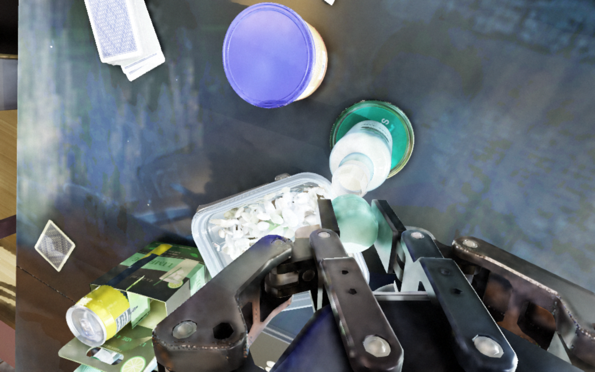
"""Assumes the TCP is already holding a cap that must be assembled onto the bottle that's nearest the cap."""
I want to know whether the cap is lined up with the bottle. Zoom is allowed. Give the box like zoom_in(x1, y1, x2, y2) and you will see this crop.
zoom_in(280, 130, 400, 250)
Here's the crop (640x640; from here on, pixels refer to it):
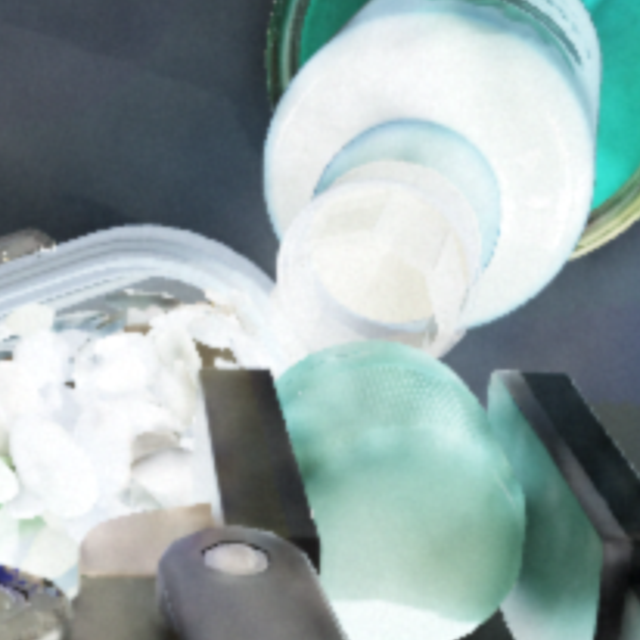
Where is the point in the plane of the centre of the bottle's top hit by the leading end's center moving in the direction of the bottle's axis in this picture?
[380, 397]
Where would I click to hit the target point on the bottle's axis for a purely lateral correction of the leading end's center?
[337, 361]
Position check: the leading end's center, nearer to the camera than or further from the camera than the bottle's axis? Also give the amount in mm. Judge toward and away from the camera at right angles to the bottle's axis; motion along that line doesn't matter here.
Further, 8.0 mm
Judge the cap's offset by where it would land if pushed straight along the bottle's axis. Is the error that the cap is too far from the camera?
Yes
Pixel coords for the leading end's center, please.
[362, 448]
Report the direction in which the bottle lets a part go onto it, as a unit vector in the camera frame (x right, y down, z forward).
[0.29, -0.30, 0.91]
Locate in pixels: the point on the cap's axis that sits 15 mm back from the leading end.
[387, 517]
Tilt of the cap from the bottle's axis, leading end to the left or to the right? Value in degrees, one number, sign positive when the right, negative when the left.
-17.7
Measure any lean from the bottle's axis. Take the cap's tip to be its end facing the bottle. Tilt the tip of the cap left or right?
Right
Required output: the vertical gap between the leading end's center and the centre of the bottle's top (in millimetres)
14.8 mm
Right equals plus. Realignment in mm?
-5.8 mm
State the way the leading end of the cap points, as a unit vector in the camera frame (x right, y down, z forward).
[-0.01, -0.37, 0.93]
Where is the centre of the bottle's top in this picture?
[358, 317]
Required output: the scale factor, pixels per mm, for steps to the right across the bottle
9.0
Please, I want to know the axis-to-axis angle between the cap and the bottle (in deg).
17.9 degrees
